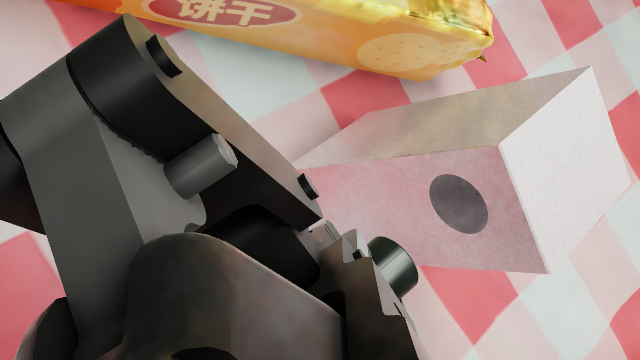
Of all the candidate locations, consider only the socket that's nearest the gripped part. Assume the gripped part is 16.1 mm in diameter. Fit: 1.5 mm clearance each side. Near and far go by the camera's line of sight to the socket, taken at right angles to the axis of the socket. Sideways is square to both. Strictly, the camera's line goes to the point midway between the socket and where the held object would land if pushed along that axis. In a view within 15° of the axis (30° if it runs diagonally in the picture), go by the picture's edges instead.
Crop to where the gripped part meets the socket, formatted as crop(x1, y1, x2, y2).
crop(320, 150, 530, 360)
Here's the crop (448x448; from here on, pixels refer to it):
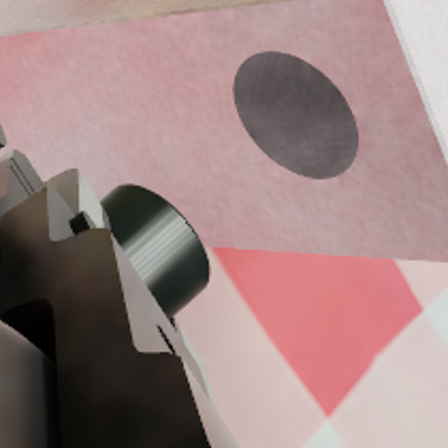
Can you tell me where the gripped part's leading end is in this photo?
(159, 237)
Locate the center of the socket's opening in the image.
(293, 116)
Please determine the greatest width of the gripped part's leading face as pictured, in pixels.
136
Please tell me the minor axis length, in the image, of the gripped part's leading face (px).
66
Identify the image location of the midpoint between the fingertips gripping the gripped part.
(60, 321)
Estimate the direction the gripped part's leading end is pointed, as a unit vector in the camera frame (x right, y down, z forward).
[0.70, -0.52, 0.48]
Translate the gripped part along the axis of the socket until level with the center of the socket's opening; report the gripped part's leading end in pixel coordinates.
(283, 127)
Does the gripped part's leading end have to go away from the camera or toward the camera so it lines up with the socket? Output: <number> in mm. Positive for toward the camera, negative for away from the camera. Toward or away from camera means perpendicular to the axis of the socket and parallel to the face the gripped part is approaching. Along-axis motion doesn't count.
3
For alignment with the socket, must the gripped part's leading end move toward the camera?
Yes
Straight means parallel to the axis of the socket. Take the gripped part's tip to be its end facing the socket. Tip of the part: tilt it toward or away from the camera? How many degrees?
Away, 4°
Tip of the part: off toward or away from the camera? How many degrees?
Toward, 4°
